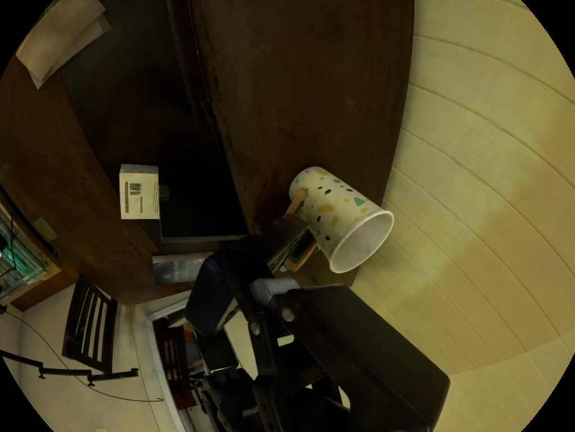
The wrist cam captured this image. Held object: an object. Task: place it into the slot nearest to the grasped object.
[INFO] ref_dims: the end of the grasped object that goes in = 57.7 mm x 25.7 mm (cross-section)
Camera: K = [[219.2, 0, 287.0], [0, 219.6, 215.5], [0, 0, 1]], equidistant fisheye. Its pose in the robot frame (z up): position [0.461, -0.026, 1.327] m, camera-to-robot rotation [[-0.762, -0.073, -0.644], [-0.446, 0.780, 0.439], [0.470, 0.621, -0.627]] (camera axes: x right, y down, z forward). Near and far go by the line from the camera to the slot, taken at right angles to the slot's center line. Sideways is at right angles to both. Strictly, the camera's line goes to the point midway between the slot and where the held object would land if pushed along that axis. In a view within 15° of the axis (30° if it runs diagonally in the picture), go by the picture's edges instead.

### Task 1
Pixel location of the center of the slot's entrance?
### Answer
(299, 233)
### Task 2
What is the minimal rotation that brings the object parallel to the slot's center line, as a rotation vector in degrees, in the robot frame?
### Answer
[-3, 6, 6]
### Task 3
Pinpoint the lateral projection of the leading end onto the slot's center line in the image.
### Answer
(291, 239)
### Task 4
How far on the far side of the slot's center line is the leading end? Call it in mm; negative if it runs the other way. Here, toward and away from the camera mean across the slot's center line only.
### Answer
2.0
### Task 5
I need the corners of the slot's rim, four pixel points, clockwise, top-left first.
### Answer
(302, 204), (323, 220), (296, 259), (278, 244)
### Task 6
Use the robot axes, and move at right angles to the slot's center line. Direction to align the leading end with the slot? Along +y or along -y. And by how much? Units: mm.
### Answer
0.9 mm -y
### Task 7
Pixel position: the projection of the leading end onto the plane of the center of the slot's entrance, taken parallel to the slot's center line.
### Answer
(296, 232)
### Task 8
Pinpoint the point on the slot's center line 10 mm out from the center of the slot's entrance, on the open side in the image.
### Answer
(295, 236)
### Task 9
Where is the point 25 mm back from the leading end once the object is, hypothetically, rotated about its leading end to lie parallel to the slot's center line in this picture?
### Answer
(276, 245)
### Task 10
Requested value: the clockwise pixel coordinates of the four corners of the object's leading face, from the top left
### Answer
(292, 211), (310, 224), (285, 261), (268, 249)
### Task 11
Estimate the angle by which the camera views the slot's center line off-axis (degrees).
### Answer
31
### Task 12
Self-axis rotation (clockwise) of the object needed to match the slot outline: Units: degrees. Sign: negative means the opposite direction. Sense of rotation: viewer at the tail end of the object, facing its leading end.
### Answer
1
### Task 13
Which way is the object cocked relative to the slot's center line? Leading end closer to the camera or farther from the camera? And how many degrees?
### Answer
8° farther
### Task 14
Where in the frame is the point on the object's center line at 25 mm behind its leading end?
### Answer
(280, 244)
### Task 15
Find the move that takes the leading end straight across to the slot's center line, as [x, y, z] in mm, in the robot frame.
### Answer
[-1.5, -0.9, 2.9]
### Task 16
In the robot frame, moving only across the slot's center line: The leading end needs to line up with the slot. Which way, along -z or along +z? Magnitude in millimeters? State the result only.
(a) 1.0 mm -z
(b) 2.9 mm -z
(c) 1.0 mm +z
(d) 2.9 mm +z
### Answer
d
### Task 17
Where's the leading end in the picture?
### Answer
(288, 237)
